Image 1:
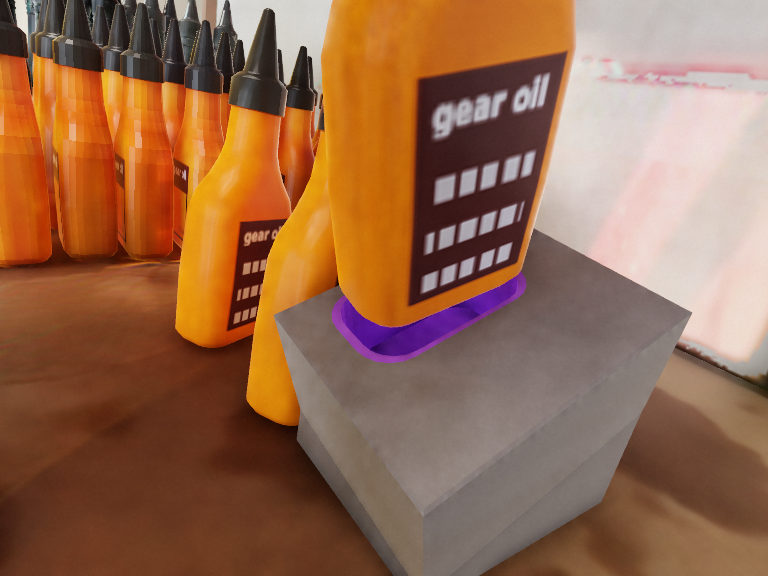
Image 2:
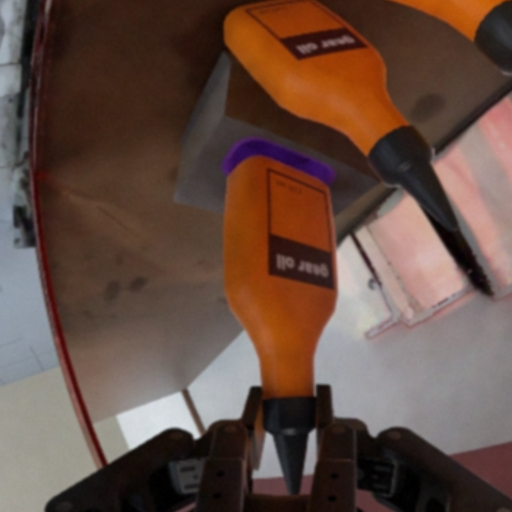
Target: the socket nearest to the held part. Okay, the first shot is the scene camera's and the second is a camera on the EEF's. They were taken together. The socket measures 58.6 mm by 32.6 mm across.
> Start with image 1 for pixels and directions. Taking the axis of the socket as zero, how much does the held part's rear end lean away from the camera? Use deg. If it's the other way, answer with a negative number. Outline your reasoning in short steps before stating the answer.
Leading end at (431, 279)
50 mm back along its center line: (445, 120)
If it were straight, that would be at (434, 118)
The difference has a component of 1.7 px towards the camera
At about 1.46 px/mm, that's 1.7 / 1.46 = 1.2 mm
Its rear end leans asin(1.2 / 50) = 1° that way, so its leading end points away from the camera
=> -1
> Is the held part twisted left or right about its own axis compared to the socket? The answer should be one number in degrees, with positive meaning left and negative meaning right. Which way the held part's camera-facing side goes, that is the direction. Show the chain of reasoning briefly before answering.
Across its leading end, its midline runs from (355, 309) to (497, 254)
Matched to the socket, that would run from (359, 313) to (493, 251)
So it's rolled about 4° left
=> 4
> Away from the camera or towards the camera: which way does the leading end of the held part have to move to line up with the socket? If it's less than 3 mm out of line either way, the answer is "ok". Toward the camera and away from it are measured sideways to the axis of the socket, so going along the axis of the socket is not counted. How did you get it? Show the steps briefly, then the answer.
Image 1: leading end at (431, 279), socket at (431, 295)
Image 2: leading end at (279, 180), socket at (280, 171)
Let g be the gap along the axis, d the offset away from image 1's camera, and s the offset to the right in image 1
s ≈ 0.1 mm
In image 1 it looks 4.9 mm out along the axis: 0.76 g + 0.65 d = 4.9
In image 2 it looks -0.4 mm across the axis (right is positive): 0.95 d + 0.3 s = -0.4
Solving: g = 6.8 mm, d = -0.5 mm
=> ok
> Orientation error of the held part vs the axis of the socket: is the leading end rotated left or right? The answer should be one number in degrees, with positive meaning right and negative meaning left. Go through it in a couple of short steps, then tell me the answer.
Leading end at (431, 279)
50 mm back along its center line: (445, 120)
If it were straight, that would be at (434, 118)
The difference has a component of 11.7 px right
At about 4.17 px/mm, that's 11.7 / 4.17 = 2.8 mm
Its rear end leans asin(2.8 / 50) = 3° that way, so its leading end points left
=> -3
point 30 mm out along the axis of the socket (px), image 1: (432, 214)
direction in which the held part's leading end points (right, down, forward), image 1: [0.00, 0.75, 0.66]
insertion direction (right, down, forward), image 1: [0.05, 0.77, 0.64]
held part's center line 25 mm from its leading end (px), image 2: (280, 218)
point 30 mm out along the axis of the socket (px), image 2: (281, 213)
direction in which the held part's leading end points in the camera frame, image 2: [-0.06, -0.98, 0.21]
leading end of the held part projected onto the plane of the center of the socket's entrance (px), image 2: (279, 171)
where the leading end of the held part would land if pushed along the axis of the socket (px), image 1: (431, 296)
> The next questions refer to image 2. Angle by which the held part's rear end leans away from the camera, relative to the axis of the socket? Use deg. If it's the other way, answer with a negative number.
3
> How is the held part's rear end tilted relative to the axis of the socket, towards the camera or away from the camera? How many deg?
3° away
